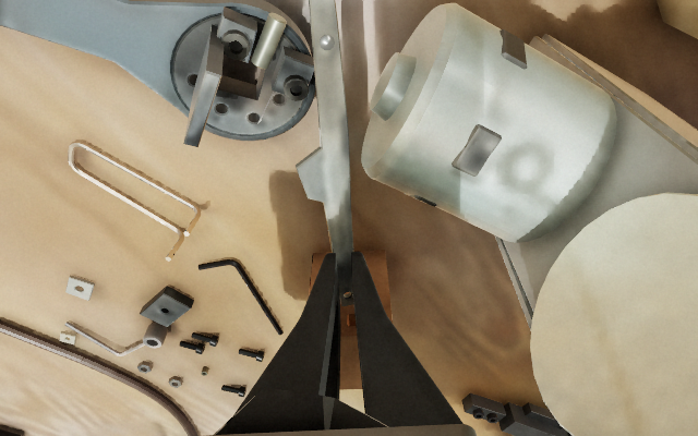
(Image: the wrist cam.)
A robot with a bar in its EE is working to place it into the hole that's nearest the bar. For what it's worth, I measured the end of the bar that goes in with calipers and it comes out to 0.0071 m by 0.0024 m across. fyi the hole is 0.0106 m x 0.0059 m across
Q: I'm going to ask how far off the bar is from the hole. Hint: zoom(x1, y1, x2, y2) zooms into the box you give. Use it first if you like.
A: zoom(300, 250, 420, 370)
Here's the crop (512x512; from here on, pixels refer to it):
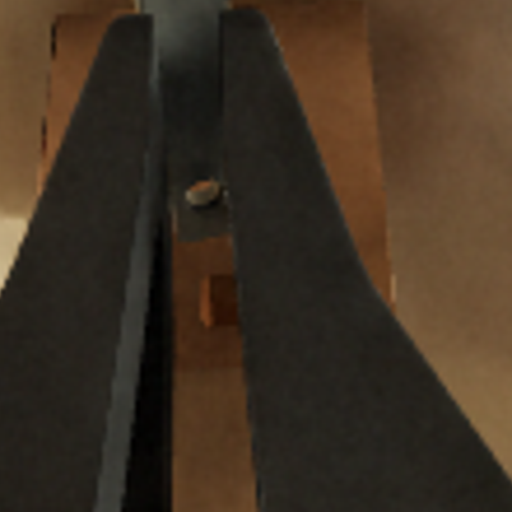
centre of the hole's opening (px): (263,298)
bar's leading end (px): (209,230)
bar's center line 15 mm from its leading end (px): (195,94)
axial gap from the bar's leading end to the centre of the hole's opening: 6.8 mm
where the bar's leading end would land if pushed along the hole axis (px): (213,288)
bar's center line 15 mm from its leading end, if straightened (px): (199,93)

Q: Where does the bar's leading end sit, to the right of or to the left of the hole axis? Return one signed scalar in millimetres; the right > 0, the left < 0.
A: -4.1

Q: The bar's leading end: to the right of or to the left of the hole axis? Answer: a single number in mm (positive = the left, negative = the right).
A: 4.1

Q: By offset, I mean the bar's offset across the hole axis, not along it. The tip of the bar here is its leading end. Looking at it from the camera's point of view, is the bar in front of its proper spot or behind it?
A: behind

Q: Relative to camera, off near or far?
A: Far

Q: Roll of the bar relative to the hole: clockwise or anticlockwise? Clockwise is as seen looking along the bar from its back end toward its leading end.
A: anticlockwise

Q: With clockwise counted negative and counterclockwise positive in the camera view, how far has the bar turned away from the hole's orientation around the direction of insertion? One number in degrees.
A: +15°

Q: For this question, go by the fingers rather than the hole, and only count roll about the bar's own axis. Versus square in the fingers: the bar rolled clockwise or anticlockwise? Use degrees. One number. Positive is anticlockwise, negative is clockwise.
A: 14

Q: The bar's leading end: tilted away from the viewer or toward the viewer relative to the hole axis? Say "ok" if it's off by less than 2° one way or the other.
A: ok
